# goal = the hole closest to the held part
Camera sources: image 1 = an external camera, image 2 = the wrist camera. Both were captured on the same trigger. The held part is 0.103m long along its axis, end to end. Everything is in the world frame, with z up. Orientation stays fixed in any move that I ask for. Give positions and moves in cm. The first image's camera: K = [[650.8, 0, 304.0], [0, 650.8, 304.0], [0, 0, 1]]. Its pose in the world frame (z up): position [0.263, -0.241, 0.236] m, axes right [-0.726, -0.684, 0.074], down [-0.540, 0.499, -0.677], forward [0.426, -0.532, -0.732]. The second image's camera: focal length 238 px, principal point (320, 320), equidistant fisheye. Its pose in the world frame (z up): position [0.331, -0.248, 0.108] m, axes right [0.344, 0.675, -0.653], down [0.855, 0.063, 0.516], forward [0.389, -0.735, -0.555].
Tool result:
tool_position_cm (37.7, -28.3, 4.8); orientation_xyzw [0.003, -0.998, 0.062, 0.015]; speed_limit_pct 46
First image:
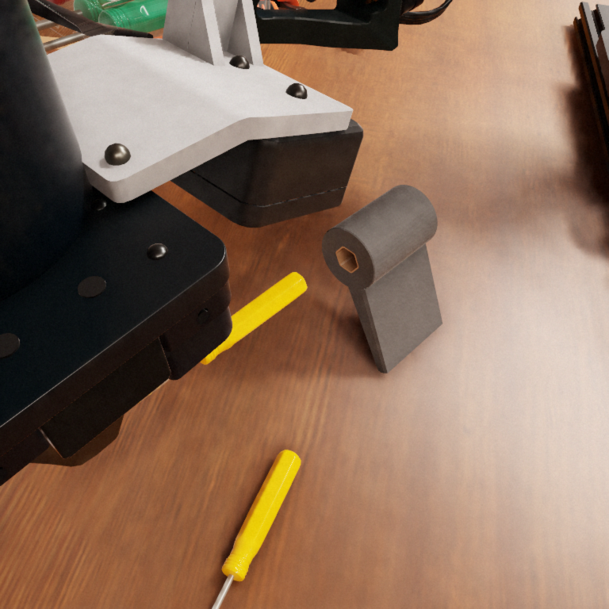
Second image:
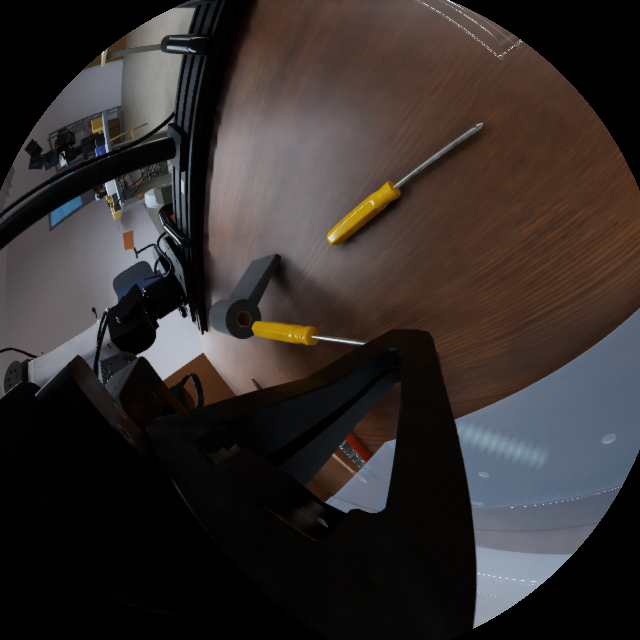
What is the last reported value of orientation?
[0.003, -0.998, 0.062, 0.015]
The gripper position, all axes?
(37.7, -28.3, 4.8)
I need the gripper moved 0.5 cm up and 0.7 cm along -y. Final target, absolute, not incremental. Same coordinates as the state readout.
(37.7, -29.0, 5.3)
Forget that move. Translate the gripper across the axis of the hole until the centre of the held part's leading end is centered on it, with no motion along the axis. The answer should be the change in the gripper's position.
(-0.2, 0.0, -0.4)
